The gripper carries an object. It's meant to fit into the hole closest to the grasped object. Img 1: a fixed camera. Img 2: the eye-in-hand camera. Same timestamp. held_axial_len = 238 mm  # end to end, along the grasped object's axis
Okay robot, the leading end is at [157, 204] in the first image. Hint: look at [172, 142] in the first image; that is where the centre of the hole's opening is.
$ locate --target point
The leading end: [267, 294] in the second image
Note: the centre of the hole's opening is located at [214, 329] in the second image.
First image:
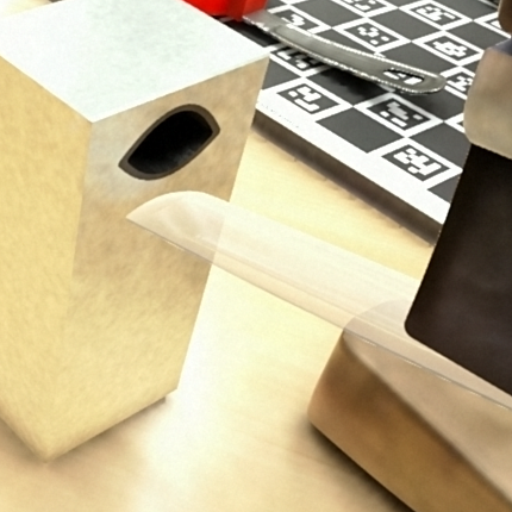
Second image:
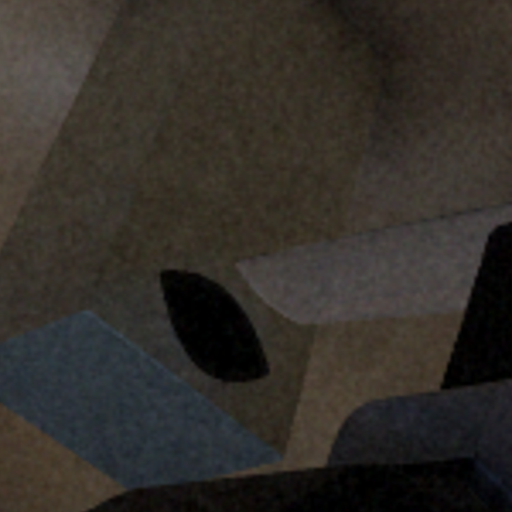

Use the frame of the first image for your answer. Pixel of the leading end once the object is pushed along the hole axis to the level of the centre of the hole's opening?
[143, 193]
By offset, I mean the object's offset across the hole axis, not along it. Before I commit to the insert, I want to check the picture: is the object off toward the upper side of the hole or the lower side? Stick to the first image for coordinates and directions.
It's off toward the lower side in the picture.
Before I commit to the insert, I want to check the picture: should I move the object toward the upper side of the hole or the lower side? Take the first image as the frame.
Move it toward the upper side in the picture.
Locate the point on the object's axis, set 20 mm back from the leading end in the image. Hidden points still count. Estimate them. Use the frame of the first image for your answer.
[260, 250]
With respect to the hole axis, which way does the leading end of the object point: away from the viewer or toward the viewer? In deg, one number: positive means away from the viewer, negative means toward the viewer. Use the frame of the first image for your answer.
6.8
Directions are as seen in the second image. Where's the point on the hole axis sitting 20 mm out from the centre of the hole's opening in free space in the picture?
[328, 289]
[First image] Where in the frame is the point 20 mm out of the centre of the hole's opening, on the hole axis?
[270, 211]
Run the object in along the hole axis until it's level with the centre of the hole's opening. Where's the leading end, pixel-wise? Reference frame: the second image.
[250, 299]
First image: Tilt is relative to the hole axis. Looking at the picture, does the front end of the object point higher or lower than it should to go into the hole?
lower
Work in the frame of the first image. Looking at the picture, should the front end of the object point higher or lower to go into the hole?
higher
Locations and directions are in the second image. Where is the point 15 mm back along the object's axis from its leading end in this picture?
[342, 282]
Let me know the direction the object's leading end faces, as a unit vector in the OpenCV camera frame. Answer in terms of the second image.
[-0.67, 0.20, 0.72]
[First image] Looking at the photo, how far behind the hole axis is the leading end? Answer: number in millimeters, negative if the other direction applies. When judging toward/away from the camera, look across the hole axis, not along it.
1.8
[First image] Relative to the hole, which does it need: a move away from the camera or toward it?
toward
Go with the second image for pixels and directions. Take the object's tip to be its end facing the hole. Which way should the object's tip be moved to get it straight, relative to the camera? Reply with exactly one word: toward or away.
toward
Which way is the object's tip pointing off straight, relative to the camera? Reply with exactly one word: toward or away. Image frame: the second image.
away
